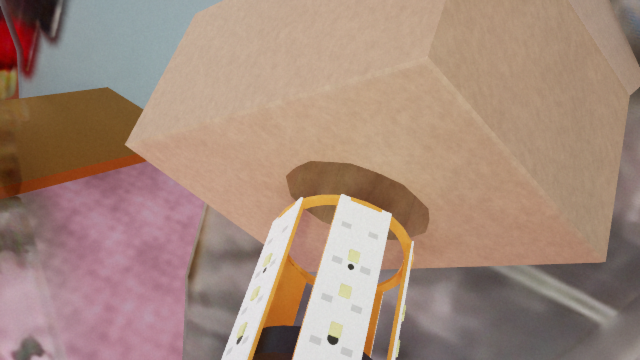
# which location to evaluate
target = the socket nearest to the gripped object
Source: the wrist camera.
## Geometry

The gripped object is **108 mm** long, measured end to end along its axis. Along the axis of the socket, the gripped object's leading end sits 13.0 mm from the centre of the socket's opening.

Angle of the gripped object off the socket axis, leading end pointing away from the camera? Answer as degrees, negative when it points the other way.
18
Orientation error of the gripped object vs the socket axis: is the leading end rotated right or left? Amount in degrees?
left, 3°
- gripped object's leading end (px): (342, 246)
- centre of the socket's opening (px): (356, 203)
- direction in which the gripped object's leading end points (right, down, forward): [0.22, -0.67, 0.71]
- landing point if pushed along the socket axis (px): (356, 206)
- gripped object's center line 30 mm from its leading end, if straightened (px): (307, 349)
